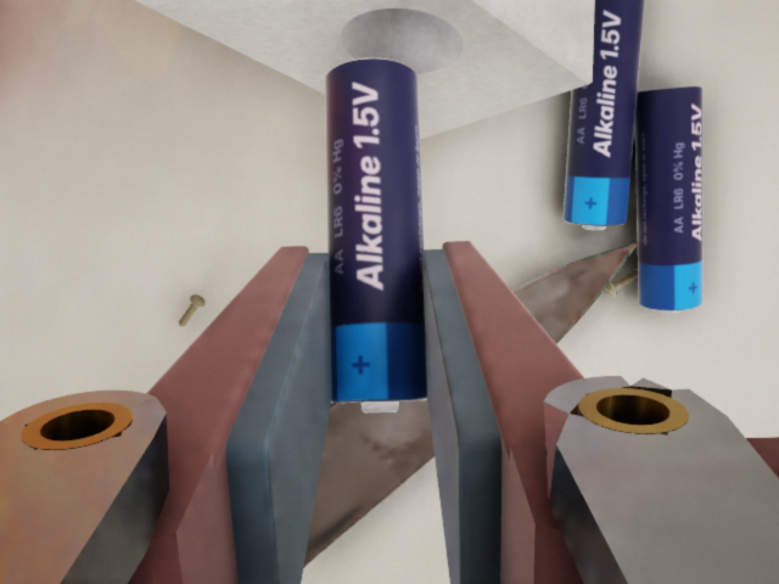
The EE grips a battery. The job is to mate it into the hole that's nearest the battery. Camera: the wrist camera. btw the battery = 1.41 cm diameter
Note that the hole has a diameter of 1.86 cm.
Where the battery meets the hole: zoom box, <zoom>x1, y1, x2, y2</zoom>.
<zoom>160, 0, 640, 480</zoom>
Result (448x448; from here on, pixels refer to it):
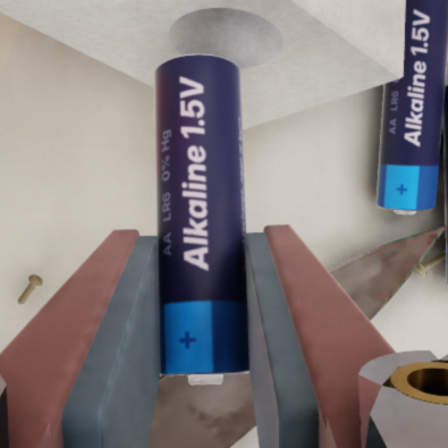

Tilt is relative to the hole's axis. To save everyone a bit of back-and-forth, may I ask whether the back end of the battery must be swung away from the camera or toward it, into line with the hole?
Toward

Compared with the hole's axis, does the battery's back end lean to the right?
Yes

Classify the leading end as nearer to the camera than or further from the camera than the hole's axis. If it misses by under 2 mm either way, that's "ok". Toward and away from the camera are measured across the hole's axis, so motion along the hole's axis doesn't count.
ok

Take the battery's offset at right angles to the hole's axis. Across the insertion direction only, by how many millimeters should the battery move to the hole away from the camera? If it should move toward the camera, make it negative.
-1 mm
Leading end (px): (197, 71)
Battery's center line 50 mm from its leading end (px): (205, 382)
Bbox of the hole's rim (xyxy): [169, 7, 283, 68]
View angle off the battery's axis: 66°

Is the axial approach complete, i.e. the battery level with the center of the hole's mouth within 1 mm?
No
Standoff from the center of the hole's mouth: 6 mm
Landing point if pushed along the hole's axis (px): (200, 40)
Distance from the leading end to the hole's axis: 4 mm
